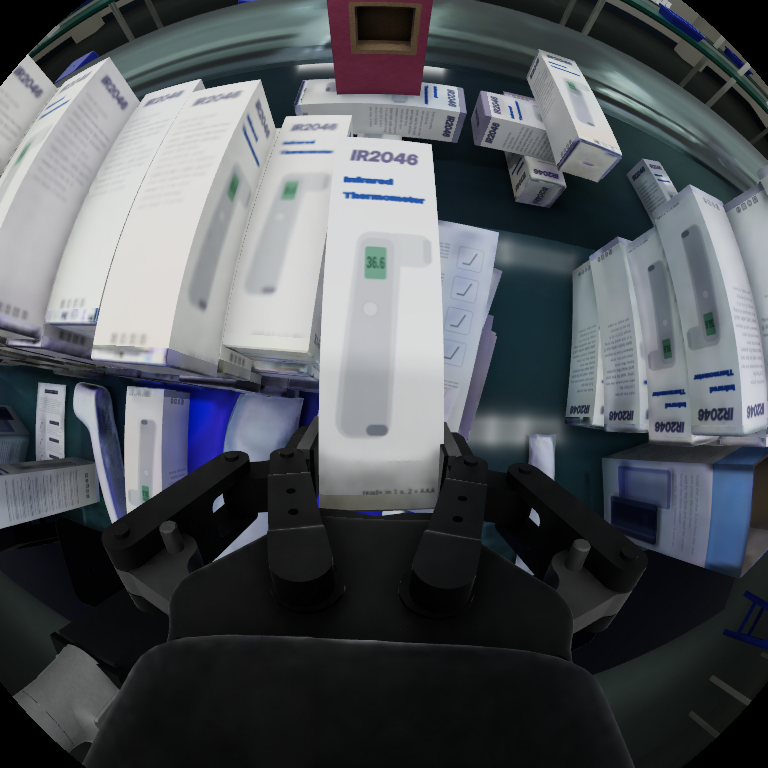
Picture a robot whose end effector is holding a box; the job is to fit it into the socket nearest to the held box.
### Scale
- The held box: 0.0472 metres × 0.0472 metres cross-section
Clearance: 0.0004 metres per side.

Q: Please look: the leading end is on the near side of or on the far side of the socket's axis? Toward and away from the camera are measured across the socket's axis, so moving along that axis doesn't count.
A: Far side
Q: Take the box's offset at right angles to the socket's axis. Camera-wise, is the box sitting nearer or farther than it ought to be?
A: farther
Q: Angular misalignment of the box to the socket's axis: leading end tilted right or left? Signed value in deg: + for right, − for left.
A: -1
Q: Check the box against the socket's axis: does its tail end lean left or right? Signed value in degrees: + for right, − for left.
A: 1
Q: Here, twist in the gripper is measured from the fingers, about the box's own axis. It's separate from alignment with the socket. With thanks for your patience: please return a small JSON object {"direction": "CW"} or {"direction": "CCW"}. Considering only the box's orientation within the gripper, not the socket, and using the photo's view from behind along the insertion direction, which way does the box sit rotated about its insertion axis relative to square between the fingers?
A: {"direction": "CW"}
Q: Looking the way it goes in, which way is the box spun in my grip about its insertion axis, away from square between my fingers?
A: Clockwise
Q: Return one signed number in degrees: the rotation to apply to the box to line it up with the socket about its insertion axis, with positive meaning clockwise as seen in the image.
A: -6
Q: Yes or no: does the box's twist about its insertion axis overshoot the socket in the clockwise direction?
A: Yes
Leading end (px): (379, 166)
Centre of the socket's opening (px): (384, 28)
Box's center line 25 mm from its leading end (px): (379, 201)
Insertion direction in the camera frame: [0.02, -1.00, 0.09]
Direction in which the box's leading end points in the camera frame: [0.01, -1.00, 0.08]
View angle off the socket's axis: 24°
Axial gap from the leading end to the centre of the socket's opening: 172.9 mm
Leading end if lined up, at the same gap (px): (379, 154)
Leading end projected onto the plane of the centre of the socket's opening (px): (384, 38)
